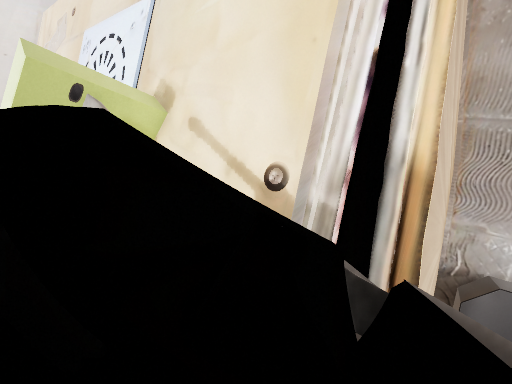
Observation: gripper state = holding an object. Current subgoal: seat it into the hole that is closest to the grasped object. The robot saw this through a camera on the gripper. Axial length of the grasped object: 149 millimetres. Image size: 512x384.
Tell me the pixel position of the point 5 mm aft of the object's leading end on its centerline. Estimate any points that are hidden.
(90, 104)

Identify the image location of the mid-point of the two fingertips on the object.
(276, 253)

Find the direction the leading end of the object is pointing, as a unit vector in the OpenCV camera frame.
[-0.75, -0.56, 0.35]

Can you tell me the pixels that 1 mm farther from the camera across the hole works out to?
1.9

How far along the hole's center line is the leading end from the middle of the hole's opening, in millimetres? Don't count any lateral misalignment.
24 mm

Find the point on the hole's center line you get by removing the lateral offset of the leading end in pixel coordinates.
(86, 113)

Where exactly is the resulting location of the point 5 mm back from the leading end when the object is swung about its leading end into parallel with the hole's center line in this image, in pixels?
(87, 105)

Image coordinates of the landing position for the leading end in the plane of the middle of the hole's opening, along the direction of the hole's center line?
(75, 80)

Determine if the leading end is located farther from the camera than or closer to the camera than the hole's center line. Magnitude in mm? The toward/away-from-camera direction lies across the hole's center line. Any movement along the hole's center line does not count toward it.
closer, 6 mm

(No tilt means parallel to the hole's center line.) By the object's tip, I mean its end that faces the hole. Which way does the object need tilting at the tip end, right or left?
Right

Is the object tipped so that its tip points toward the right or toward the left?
Its tip points toward the left.
